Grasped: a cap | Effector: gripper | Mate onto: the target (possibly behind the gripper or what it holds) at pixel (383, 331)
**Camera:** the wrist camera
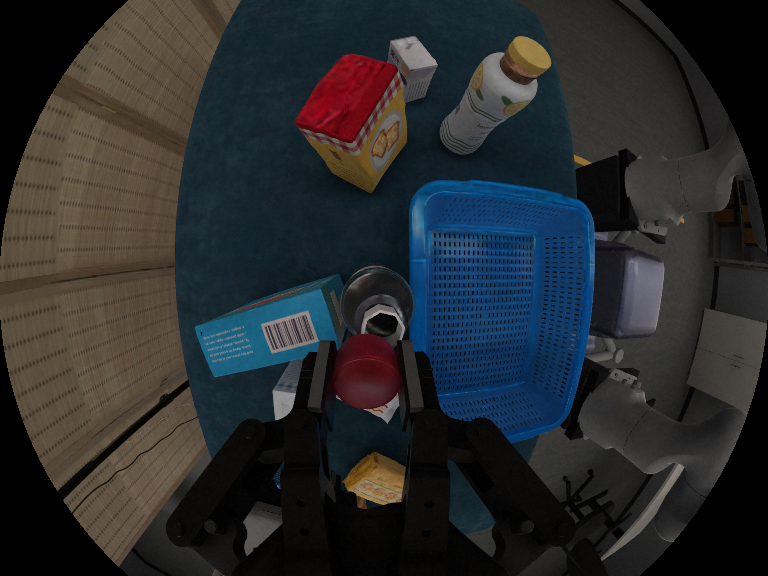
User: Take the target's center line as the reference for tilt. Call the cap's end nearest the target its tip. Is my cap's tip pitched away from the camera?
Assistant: No.
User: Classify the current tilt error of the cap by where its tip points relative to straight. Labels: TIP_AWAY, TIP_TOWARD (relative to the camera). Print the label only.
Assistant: TIP_TOWARD
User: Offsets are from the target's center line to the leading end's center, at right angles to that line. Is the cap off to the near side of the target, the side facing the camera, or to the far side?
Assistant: far
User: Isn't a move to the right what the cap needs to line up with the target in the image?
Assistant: Yes
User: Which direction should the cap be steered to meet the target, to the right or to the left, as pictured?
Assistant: It should be steered to the right.
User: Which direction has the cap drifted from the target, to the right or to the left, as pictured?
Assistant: It has drifted to the left.
